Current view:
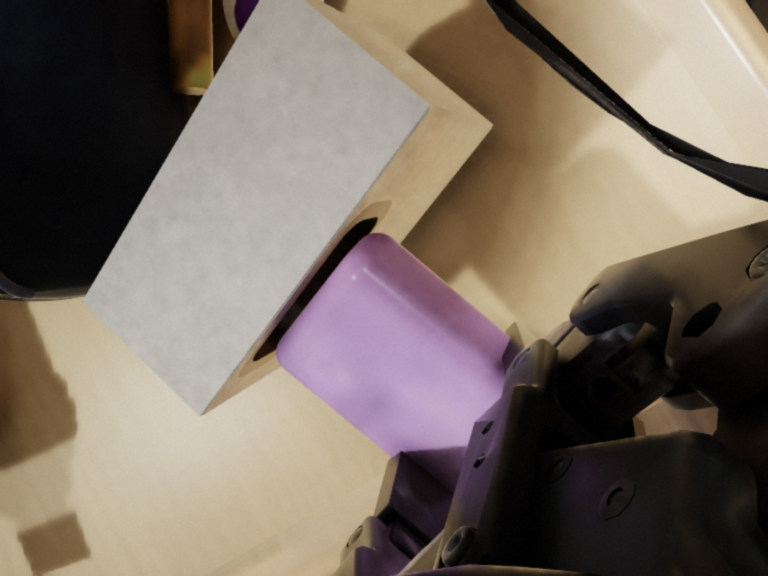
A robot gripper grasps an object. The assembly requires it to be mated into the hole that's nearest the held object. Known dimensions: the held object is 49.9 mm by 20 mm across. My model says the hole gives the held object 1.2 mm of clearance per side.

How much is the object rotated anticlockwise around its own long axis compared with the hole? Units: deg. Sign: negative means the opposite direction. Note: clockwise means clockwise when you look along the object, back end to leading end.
20
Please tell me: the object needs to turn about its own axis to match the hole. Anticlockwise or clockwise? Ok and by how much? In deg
20° clockwise
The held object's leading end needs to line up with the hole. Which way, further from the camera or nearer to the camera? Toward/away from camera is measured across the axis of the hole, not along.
further
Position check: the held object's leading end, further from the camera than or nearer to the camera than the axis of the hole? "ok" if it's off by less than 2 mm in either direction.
nearer
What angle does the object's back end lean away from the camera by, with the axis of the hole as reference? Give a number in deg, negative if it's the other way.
10
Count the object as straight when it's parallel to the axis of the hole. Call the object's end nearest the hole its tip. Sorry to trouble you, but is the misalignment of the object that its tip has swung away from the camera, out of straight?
No
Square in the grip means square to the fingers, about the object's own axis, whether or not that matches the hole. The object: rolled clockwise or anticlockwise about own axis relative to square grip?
anticlockwise
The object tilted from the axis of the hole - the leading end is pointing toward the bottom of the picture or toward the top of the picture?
down
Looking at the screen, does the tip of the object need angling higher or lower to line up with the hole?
Higher
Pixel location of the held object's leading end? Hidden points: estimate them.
[318, 292]
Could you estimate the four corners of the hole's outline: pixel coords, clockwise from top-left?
[354, 222], [383, 215], [283, 345], [245, 367]
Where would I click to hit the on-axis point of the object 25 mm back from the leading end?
[390, 352]
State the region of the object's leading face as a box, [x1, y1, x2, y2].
[268, 224, 373, 353]
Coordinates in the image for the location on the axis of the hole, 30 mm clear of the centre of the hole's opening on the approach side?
[395, 363]
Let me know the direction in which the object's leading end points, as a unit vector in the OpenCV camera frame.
[-0.77, -0.64, -0.04]
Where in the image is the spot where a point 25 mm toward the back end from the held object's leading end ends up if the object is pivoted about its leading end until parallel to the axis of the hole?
[388, 356]
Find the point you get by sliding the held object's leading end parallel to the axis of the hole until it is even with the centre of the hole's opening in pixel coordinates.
[310, 285]
